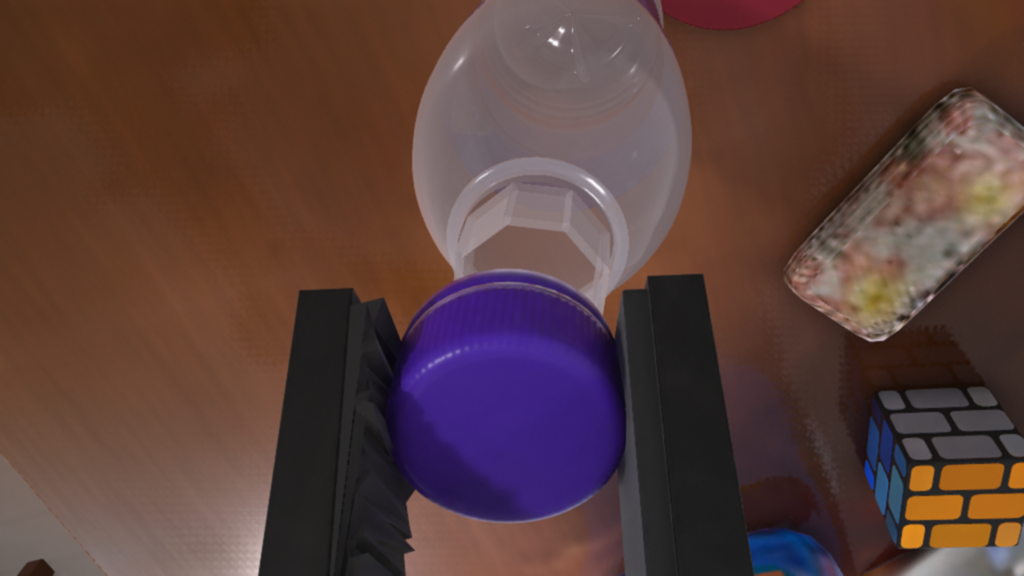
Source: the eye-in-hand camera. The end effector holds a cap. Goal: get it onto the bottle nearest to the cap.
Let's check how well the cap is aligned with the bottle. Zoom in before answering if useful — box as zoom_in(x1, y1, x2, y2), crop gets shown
zoom_in(350, 166, 760, 576)
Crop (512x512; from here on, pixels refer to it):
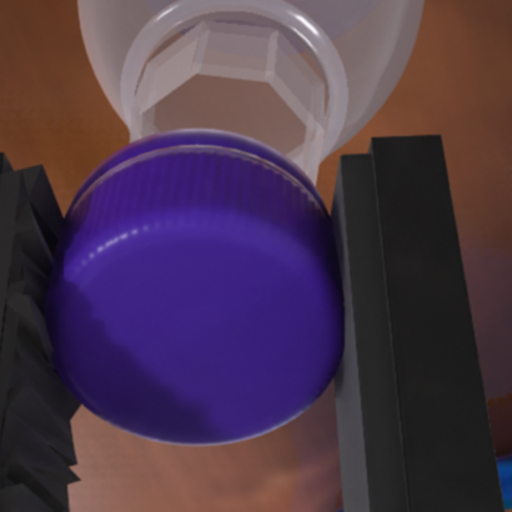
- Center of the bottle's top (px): (224, 153)
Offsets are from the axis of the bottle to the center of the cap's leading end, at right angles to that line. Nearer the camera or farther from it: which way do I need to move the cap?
Nearer the camera.
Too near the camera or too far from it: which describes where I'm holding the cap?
Too far from it.
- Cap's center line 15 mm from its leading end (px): (196, 333)
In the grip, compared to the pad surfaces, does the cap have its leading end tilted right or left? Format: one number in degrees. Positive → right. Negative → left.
-1
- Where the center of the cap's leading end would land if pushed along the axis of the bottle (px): (209, 179)
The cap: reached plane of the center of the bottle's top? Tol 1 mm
No
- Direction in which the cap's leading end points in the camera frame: [0.00, -0.50, 0.87]
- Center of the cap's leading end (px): (197, 244)
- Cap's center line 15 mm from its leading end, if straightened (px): (182, 332)
